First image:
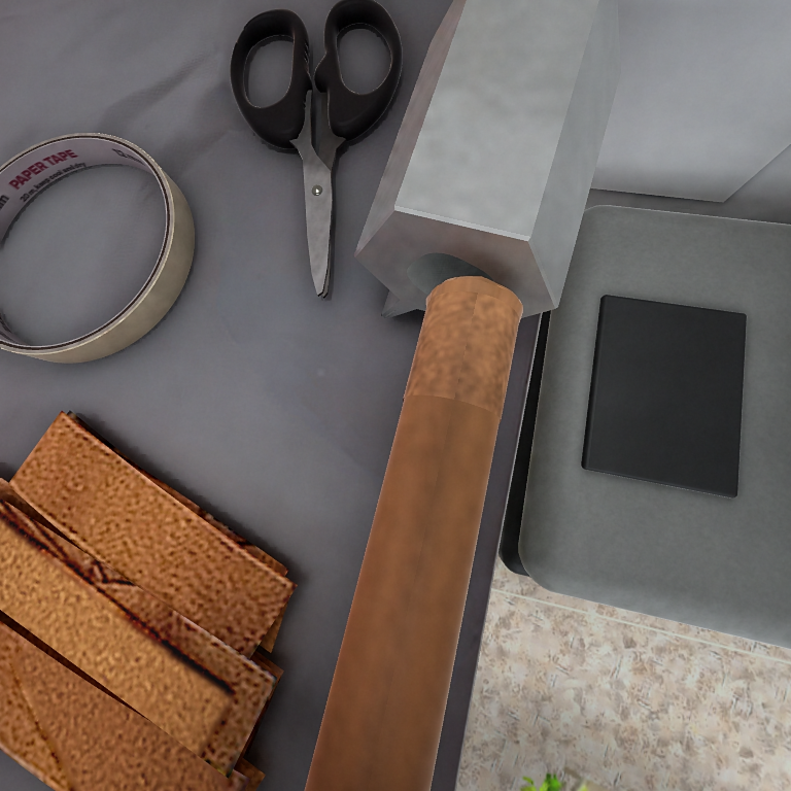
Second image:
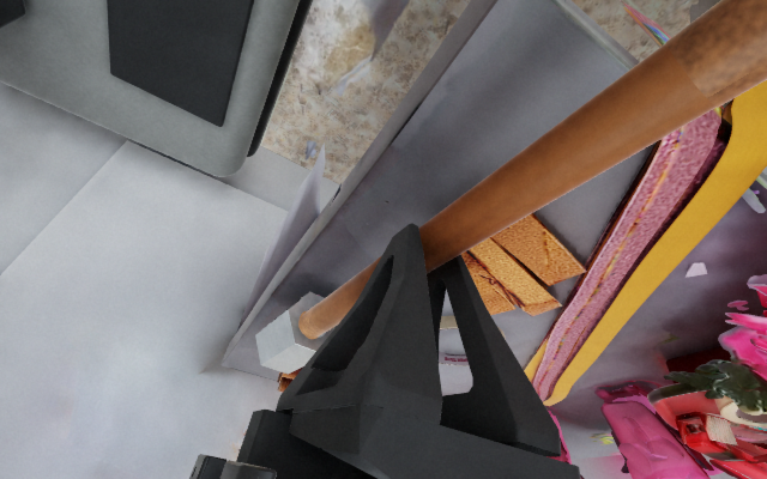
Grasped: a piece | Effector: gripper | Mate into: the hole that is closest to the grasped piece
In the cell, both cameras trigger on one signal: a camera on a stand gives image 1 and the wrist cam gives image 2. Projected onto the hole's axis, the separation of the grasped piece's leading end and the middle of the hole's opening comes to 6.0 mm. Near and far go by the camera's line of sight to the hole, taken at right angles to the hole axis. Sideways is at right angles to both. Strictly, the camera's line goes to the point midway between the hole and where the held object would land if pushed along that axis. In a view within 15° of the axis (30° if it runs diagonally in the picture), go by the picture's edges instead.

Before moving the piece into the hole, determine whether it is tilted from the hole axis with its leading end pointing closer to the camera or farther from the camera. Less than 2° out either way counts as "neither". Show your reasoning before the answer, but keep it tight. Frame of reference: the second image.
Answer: Leading end at x=311, y=324
50 mm back along its center line: x=344, y=303
If it were straight, that would be at x=350, y=298
The difference has a component of 7.7 px closer to the camera
At about 1.39 px/mm, that's 7.7 / 1.39 = 5.5 mm
Its rear end leans asin(5.5 / 50) = 6° that way, so its leading end points farther from the camera
=> farther
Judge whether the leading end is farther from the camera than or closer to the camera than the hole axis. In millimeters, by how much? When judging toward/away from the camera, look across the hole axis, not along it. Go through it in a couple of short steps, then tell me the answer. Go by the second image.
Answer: The second image: leading end at x=311, y=324, hole at x=317, y=322
The first image: leading end at x=474, y=301, hole at x=451, y=282
Let g be the gap along the axis, d the offset away from the second image's camera, and s the offset downward in the second image
s ≈ -0.7 mm
In the second image it looks -4.2 mm out along the axis: 0.54 g + 0.84 d = -4.2
In the first image it looks 2.2 mm out along the axis: 0.89 g + 0.38 d - 0.26 s = 2.2
Solving: g = 6.1 mm, d = -8.9 mm
=> closer, 8.9 mm
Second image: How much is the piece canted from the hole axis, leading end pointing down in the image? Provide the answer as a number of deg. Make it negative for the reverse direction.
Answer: 0
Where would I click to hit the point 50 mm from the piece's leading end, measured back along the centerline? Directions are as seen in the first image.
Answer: x=416, y=566
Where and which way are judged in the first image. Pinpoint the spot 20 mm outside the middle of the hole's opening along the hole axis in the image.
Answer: x=424, y=366
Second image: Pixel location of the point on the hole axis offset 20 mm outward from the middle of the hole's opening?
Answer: x=331, y=312
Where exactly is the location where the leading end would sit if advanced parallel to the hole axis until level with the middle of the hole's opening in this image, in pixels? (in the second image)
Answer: x=307, y=327
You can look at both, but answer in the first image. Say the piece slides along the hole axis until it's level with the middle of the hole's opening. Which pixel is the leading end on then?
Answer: x=482, y=274
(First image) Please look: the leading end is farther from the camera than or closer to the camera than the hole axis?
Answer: closer
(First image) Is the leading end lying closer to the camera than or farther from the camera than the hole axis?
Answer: closer
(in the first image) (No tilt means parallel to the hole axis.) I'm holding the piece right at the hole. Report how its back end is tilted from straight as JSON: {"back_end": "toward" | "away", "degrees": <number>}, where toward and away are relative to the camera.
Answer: {"back_end": "toward", "degrees": 5}
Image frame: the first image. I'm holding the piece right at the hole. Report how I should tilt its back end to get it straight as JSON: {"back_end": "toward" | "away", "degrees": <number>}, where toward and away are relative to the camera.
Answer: {"back_end": "away", "degrees": 5}
